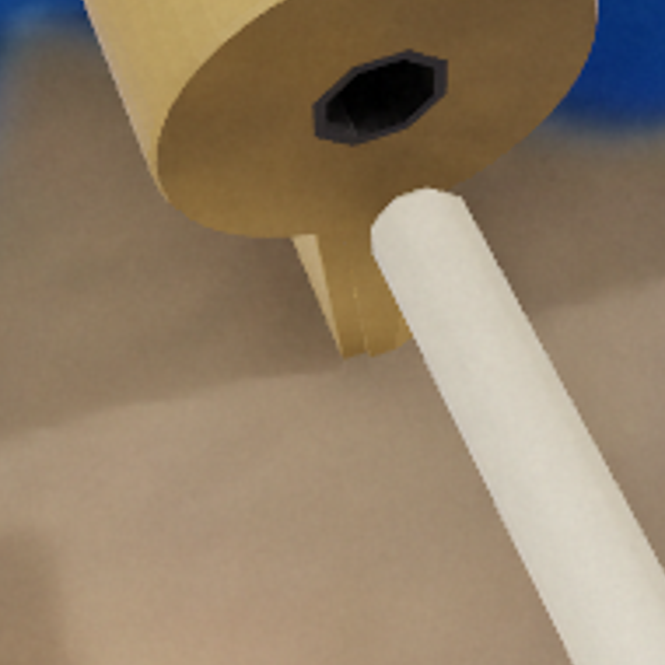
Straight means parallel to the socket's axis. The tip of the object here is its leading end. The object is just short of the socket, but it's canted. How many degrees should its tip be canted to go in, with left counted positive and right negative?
-2.3°

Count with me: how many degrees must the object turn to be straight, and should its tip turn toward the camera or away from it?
8.0 degrees, toward the camera.

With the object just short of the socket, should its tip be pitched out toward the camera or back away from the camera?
Out toward the camera

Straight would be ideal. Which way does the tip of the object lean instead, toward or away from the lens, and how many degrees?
Away from the lens, 8.0°

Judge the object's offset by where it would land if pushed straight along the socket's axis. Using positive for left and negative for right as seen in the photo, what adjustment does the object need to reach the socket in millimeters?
-1.3 mm

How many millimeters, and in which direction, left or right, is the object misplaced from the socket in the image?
1.3 mm, left

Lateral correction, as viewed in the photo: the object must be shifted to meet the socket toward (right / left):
Right

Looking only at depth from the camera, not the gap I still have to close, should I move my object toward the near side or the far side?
Toward the far side.

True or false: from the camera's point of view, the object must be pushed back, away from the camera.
True

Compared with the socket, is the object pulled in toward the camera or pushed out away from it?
Pulled in
